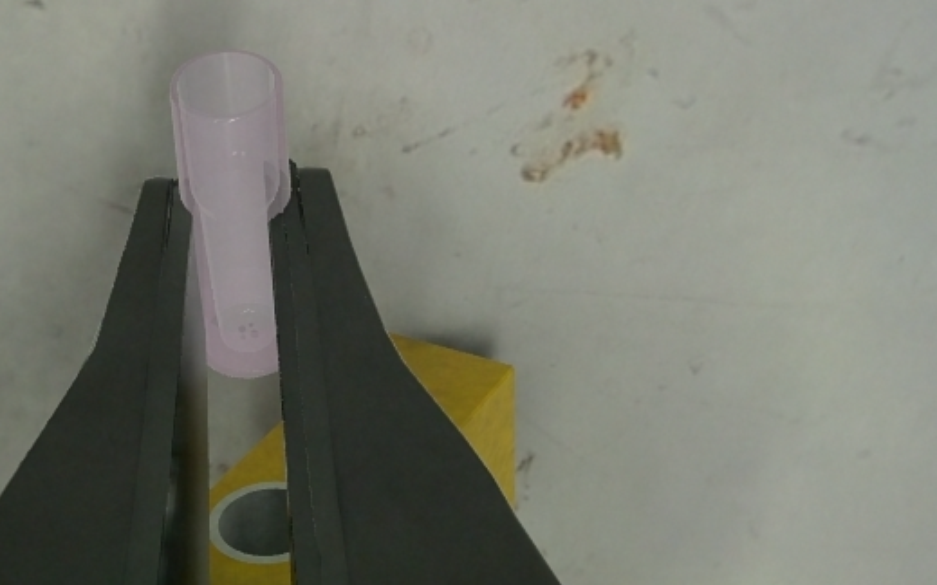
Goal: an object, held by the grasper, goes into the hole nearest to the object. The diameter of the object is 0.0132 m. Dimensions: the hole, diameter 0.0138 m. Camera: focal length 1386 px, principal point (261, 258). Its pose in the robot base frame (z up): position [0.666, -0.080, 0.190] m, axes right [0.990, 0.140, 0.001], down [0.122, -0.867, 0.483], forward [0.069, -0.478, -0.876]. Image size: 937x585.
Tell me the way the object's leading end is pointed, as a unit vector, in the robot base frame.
[0.18, -0.94, -0.30]
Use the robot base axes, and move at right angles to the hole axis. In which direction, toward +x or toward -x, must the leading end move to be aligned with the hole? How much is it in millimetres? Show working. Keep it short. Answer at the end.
Move to the right ≈ 0.1 mm, along [0.97, 0.23, -0.07]
Move further from the camera ≈ 0.0 mm, along [-0.06, -0.02, -1.00]
x: 0.1 × 0.97 + 0.0 × -0.06 = 0.1 mm
Final answer: +x, 0.1 mm
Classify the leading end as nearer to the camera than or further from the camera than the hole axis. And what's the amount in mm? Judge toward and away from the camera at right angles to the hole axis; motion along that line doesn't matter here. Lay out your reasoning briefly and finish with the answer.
Leading end at (248, 337), hole at (269, 521)
Gap along the axis ≈ 28.9 mm
Pushed straight in, it lands at (269, 521)
Its miss has a component of 0.0 px nearer to the camera
Scale that way ≈ 4.86 px/mm
Offset = 0.0 / 4.86 = 0.0 mm
Final answer: 0.0 mm
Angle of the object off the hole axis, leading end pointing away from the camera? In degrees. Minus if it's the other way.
+17
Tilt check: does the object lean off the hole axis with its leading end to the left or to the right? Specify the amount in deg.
left, 1°
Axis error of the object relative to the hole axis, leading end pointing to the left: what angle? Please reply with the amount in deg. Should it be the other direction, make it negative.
+1
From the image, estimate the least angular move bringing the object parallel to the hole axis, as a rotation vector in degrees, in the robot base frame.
[-17, -4, 2]
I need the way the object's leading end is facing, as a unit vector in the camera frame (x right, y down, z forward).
[0.05, 0.69, 0.72]
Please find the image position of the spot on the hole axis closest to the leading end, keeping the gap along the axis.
(249, 337)
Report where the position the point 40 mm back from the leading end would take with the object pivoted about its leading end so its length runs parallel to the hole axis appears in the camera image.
(214, 27)
